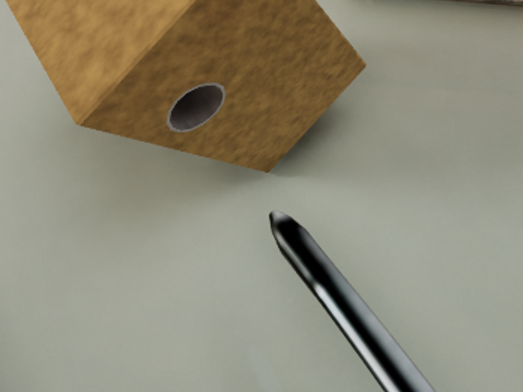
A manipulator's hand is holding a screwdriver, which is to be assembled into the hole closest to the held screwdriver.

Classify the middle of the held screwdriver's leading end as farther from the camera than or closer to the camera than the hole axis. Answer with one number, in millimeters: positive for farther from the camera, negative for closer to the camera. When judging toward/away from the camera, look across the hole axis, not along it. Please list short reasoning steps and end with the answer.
Leading end at [272, 213], hole at [197, 107]
Gap along the axis ≈ 23.4 mm
Pushed straight in, it lands at [198, 118]
Its miss has a component of 9.4 px farther from the camera
Scale that way ≈ 3.03 px/mm
Offset = 9.4 / 3.03 = 3.1 mm
Answer: 3.1
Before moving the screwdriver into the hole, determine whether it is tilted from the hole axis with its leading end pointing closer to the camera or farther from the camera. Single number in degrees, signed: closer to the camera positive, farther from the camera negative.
-12
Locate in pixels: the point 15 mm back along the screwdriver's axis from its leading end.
[328, 289]
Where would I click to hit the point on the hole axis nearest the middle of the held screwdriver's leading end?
[273, 203]
